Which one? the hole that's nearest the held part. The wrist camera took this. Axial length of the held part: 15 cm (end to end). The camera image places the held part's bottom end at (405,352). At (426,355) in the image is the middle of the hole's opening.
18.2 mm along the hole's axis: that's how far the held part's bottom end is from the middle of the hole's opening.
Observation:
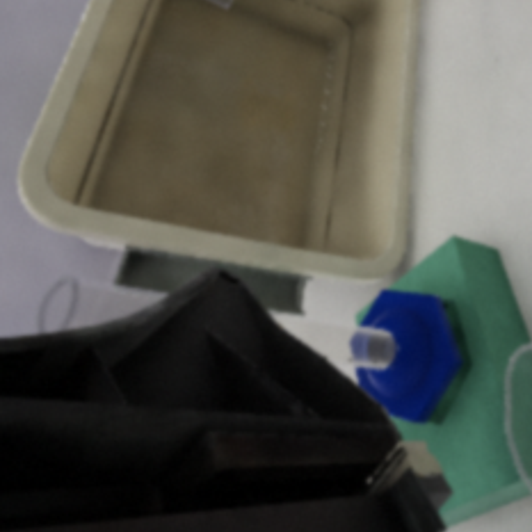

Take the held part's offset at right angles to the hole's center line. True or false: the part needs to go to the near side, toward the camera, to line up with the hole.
False
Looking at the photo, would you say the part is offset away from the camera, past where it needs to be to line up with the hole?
No
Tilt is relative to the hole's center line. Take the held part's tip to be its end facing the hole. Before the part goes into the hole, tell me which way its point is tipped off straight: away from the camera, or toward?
Away
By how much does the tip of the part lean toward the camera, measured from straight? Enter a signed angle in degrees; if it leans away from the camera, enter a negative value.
-16°
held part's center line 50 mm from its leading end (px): (331,342)
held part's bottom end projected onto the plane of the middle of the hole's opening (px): (435,356)
